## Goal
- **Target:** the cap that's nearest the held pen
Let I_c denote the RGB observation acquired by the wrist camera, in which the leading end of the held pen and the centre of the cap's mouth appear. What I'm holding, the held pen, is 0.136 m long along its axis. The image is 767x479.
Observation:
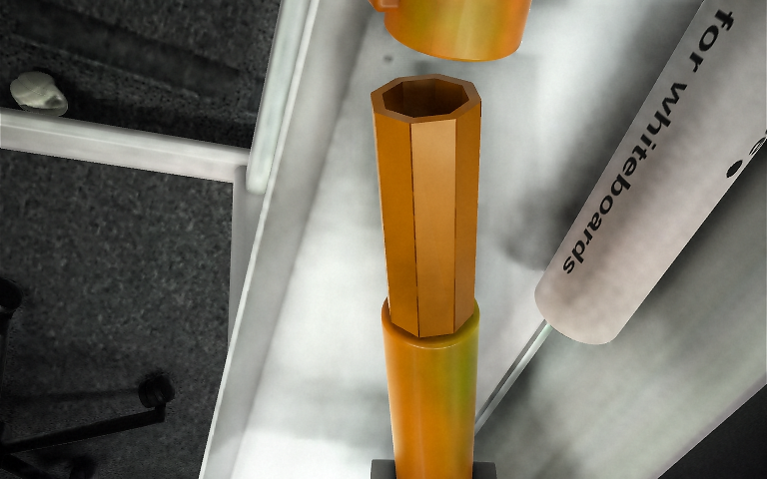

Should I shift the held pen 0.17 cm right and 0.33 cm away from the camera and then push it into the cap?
No. Swing the held pen's rear end 11° left, pivoting on its leading end. Then make that move, and slide it straight in.
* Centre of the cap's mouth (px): (452, 31)
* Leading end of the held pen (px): (424, 96)
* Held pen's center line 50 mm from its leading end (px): (431, 365)
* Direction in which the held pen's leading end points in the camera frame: [-0.06, -0.78, -0.62]
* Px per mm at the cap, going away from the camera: 3.3
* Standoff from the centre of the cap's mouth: 0.72 cm
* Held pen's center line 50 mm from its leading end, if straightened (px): (378, 352)
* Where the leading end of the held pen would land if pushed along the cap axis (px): (435, 40)
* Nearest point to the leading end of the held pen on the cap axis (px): (441, 86)
